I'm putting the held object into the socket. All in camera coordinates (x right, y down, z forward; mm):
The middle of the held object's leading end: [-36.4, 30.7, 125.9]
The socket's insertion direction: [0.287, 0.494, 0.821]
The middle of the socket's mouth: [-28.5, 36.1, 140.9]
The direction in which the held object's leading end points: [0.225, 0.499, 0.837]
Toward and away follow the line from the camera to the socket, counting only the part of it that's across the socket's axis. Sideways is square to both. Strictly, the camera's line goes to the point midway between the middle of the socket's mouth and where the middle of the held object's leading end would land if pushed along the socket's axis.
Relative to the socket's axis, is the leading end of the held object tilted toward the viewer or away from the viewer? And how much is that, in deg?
3° away
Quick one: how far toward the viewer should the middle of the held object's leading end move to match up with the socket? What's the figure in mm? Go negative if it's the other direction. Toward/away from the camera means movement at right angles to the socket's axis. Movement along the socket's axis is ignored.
+1.1
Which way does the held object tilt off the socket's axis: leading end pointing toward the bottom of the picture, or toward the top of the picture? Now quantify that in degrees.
2° down
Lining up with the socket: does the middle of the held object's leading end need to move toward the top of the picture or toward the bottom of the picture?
Up
